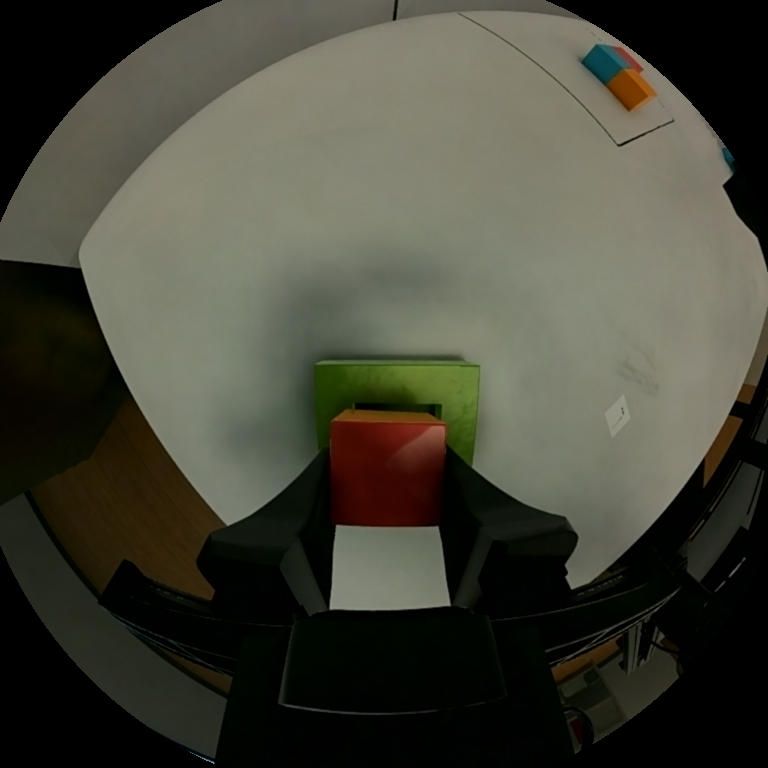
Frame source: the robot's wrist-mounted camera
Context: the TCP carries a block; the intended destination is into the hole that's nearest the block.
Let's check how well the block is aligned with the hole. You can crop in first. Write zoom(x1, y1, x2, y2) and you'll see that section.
zoom(320, 330, 500, 510)
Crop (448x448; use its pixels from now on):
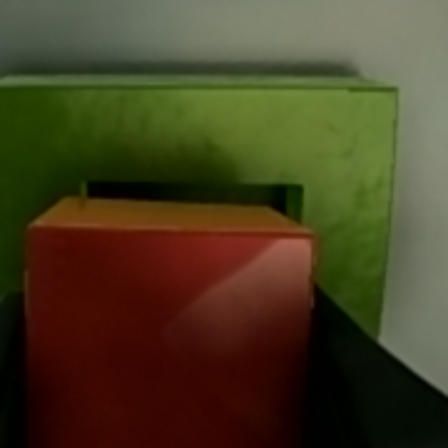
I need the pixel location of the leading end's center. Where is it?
[164, 303]
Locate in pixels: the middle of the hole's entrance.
[191, 287]
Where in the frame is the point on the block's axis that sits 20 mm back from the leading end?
[166, 330]
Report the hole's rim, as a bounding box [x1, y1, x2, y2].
[79, 180, 303, 383]
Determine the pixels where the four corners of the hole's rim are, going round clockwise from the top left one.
[79, 181], [303, 180], [291, 379], [85, 383]
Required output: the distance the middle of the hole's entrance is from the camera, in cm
14.9 cm
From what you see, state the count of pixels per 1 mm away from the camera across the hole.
4.5
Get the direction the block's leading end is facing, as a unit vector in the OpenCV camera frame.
[-0.01, 0.01, 1.00]
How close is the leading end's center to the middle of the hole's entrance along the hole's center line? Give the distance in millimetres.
8.8 mm
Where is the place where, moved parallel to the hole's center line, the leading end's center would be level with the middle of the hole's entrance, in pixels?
[162, 287]
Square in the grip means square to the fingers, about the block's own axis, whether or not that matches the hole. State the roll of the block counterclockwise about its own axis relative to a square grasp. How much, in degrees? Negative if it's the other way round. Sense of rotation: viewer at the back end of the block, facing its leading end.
-3
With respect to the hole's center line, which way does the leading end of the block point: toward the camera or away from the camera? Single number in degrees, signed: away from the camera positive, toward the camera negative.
9
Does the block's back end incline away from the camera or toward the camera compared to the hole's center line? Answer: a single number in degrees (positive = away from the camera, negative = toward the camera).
-9
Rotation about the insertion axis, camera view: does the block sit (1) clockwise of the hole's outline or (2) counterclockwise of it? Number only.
1
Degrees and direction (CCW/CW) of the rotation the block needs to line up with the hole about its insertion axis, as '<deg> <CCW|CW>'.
2 CCW
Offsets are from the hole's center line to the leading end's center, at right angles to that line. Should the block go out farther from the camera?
Yes
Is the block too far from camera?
No
